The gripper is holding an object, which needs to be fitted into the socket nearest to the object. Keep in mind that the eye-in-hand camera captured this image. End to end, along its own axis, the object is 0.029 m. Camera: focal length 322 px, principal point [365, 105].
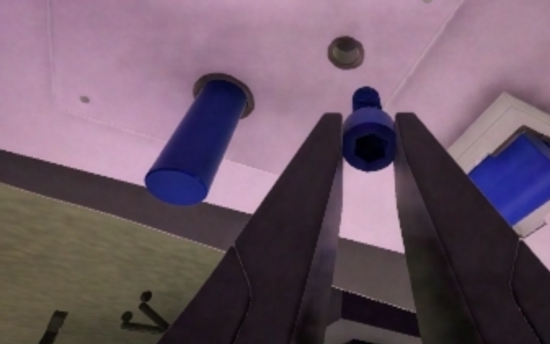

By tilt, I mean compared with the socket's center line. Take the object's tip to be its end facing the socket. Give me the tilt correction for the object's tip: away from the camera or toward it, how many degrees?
Toward the camera, 14°

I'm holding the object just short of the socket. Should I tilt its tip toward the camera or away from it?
Toward the camera.

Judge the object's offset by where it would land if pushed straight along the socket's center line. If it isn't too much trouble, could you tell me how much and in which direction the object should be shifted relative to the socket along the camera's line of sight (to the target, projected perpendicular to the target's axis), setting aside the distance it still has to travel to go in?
3.9 mm toward the camera

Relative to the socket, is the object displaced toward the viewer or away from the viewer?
Away from the viewer

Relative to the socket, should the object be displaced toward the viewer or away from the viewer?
Toward the viewer

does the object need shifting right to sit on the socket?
no
